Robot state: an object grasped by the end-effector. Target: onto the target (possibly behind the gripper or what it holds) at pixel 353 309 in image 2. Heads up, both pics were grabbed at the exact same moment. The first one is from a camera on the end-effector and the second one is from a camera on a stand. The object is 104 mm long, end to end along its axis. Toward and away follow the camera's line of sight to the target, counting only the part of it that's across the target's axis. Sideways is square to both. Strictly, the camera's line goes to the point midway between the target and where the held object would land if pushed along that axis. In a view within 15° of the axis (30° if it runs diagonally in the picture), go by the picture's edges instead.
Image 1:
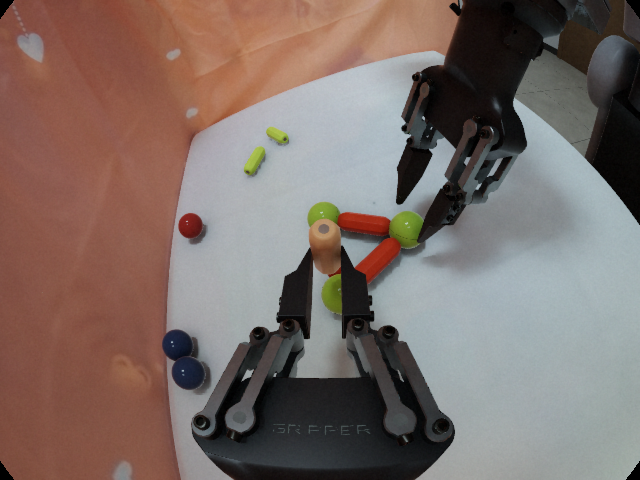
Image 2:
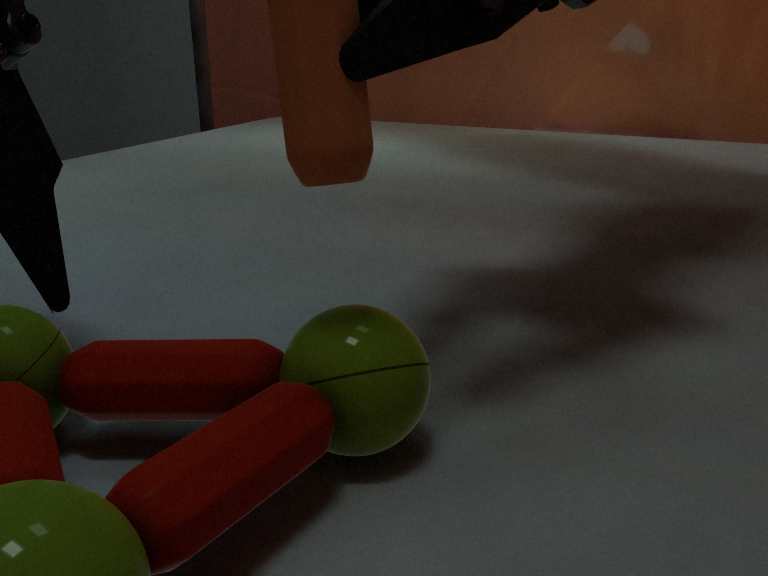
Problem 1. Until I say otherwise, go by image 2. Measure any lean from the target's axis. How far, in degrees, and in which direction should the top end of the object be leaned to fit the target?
5° to the right

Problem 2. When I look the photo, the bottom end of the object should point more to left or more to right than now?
left

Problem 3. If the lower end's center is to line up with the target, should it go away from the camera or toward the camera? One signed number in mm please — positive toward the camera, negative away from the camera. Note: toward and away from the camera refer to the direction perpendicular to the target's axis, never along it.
-8.2

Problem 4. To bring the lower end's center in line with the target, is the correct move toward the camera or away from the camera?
away

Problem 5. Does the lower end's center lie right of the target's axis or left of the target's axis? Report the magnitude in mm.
left, 1.0 mm

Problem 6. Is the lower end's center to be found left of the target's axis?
yes

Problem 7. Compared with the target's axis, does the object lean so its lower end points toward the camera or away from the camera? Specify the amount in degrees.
toward, 12°

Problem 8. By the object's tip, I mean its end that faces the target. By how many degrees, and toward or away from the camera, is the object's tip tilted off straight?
12 degrees, toward the camera.
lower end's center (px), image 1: (329, 278)
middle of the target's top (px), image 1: (337, 286)
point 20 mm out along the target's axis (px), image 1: (331, 276)
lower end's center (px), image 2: (348, 310)
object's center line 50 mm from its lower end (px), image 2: (321, 67)
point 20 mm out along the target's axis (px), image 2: (350, 222)
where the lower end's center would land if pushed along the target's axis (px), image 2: (349, 323)
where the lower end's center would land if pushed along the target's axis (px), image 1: (330, 279)

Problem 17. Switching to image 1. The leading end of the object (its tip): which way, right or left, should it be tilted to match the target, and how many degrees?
Right, 8°

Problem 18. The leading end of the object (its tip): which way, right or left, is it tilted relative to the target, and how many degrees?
Left, 8°

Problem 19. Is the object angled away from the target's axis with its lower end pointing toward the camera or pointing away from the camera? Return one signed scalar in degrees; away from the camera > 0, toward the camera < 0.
+10
